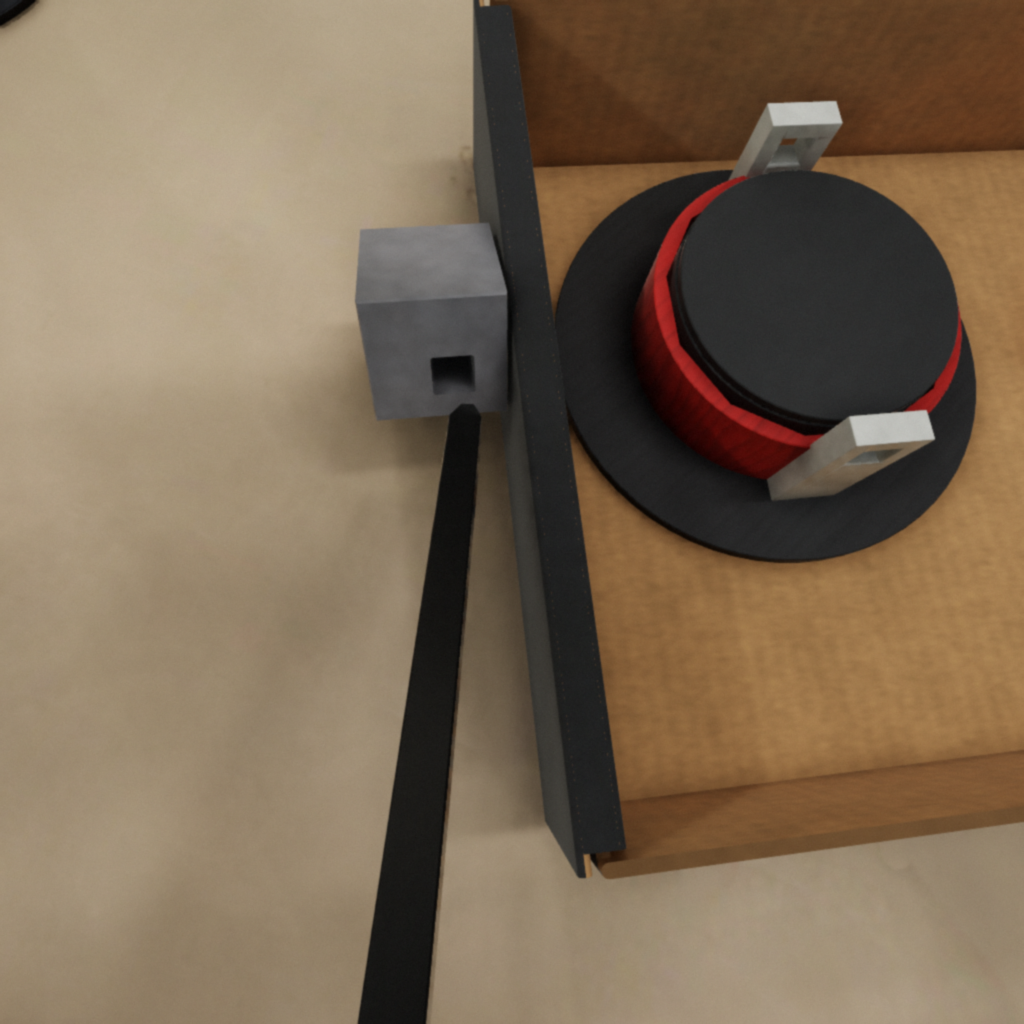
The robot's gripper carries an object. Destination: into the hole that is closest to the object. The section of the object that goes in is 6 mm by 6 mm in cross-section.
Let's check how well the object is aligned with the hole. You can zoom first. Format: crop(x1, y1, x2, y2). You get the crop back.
crop(330, 290, 560, 520)
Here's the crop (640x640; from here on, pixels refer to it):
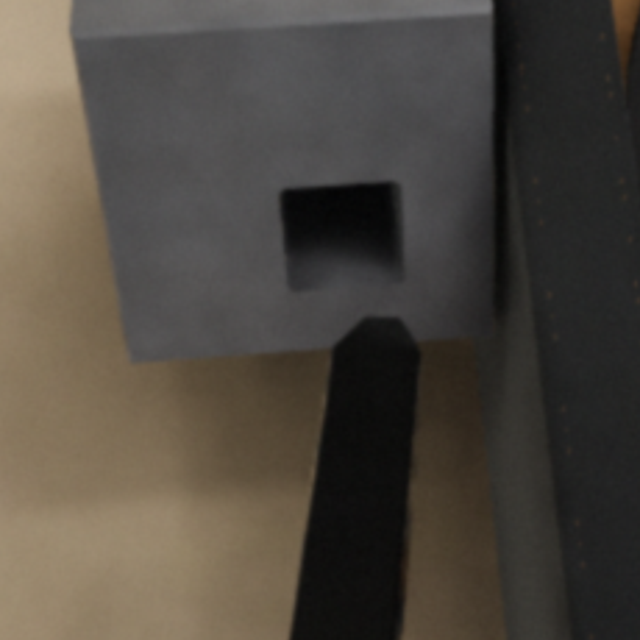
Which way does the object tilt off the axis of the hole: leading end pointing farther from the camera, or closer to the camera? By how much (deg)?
2 deg farther
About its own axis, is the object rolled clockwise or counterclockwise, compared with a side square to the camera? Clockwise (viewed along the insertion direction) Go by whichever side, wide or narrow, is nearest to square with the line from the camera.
counterclockwise
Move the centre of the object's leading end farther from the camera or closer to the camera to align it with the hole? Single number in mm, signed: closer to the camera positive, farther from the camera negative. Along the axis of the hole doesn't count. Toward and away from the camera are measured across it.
-2
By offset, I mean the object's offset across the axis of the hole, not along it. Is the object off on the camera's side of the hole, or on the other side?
the camera's side
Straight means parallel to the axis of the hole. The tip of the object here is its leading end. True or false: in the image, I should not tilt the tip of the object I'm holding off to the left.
False
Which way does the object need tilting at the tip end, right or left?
Left
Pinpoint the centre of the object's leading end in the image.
(382, 332)
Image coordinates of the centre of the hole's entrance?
(343, 237)
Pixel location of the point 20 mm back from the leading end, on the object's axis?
(361, 514)
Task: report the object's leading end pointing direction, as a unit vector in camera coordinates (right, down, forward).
[0.02, -0.68, 0.73]
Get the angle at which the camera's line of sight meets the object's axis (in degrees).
35
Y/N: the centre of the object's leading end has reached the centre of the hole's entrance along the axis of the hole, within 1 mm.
no
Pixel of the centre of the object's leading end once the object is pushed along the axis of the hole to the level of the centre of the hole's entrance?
(366, 213)
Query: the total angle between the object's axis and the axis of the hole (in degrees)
9
